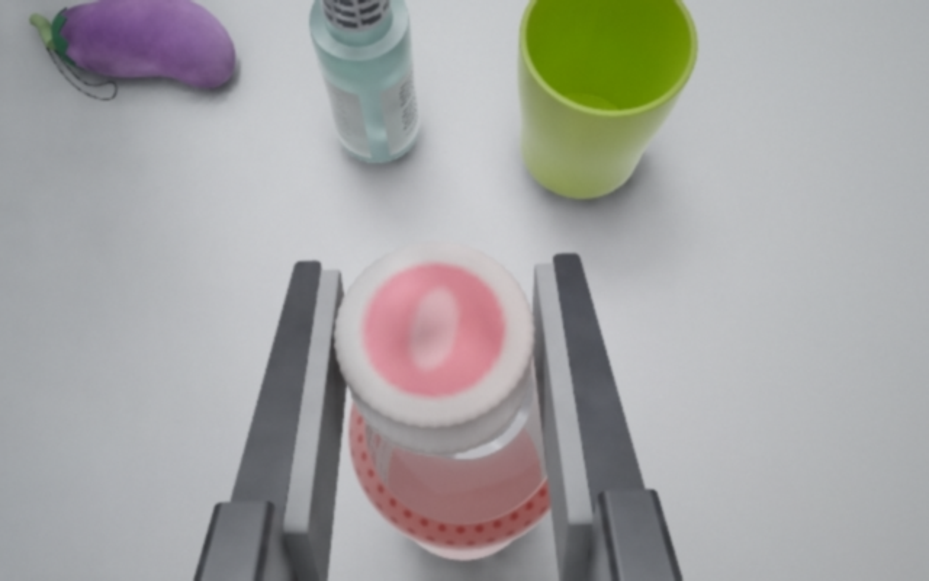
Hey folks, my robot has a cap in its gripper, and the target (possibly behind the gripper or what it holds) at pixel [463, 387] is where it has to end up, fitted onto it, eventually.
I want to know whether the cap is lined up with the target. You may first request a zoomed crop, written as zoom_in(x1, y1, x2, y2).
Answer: zoom_in(210, 191, 600, 581)
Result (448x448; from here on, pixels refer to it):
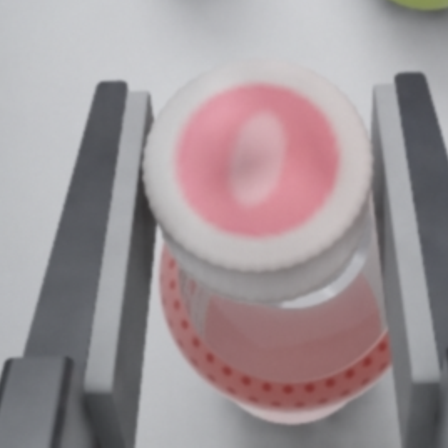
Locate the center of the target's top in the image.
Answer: x=290, y=225
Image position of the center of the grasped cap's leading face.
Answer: x=263, y=201
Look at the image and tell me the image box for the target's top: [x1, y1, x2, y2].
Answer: [209, 148, 372, 308]
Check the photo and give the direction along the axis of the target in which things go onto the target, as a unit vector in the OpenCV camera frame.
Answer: [-0.01, 0.32, 0.95]
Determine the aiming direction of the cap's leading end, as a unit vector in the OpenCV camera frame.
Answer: [0.01, 0.39, 0.92]
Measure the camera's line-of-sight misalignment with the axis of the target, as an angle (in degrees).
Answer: 12
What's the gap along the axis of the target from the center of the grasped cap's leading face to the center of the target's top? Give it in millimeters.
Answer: Hard to tell when looking along the axis: roughly 29 to 49 mm. A side view would settle it.
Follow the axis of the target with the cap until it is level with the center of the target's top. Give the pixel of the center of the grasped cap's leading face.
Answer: x=268, y=254
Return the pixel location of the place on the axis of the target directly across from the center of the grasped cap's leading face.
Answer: x=292, y=165
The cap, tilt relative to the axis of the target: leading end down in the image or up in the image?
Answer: Down
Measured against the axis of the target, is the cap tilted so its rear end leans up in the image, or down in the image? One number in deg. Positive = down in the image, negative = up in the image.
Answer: -4
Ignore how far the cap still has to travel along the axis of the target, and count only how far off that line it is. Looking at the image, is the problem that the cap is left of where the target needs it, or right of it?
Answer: It's left of it.
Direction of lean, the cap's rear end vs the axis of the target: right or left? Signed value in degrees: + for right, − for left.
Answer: -1
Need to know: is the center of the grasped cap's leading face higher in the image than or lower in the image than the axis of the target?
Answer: Lower
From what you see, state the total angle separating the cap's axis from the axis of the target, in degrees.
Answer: 4
